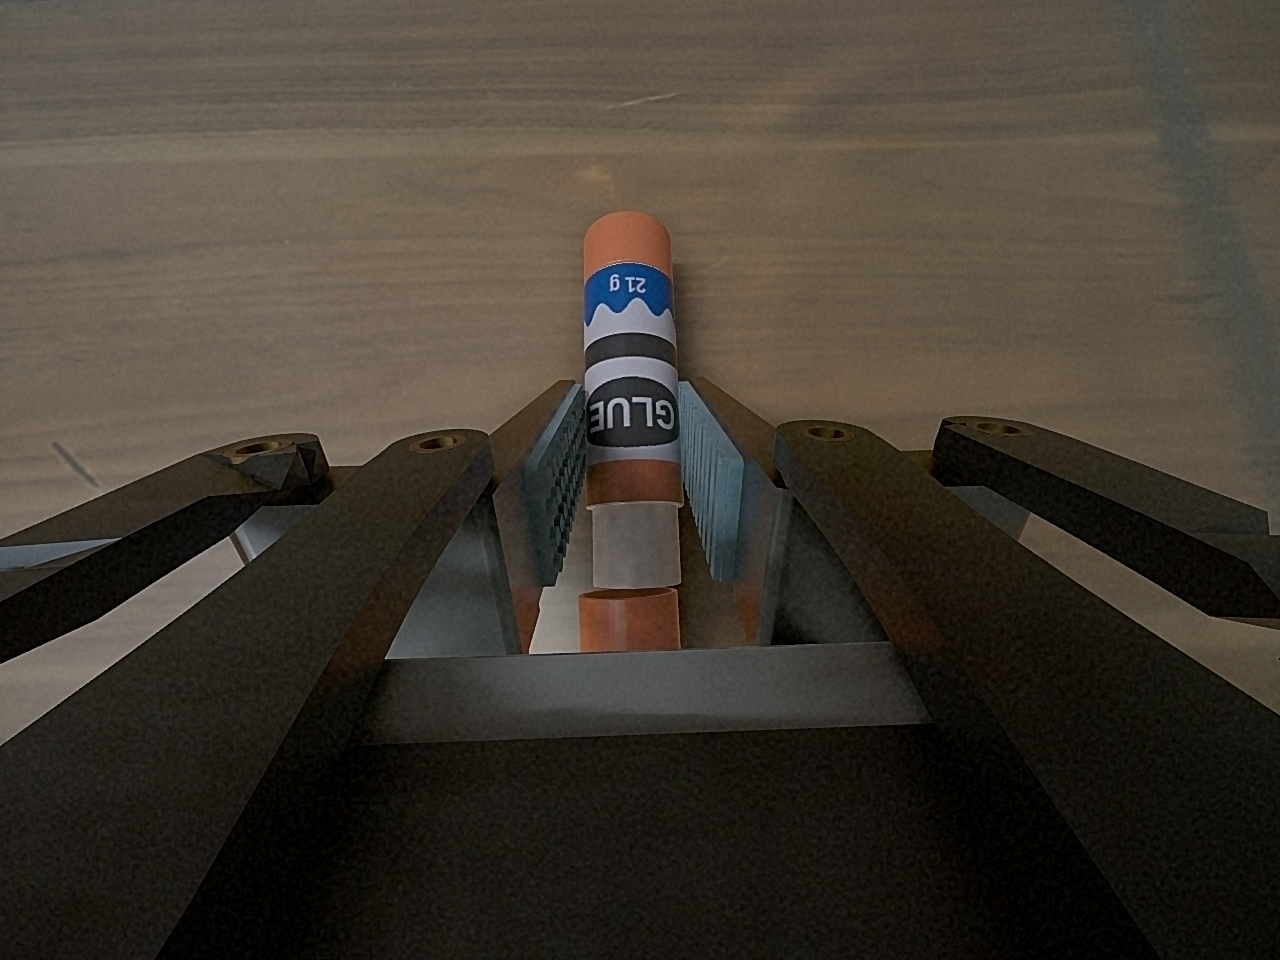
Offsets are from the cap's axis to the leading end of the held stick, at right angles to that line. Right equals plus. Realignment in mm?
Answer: -2.6 mm
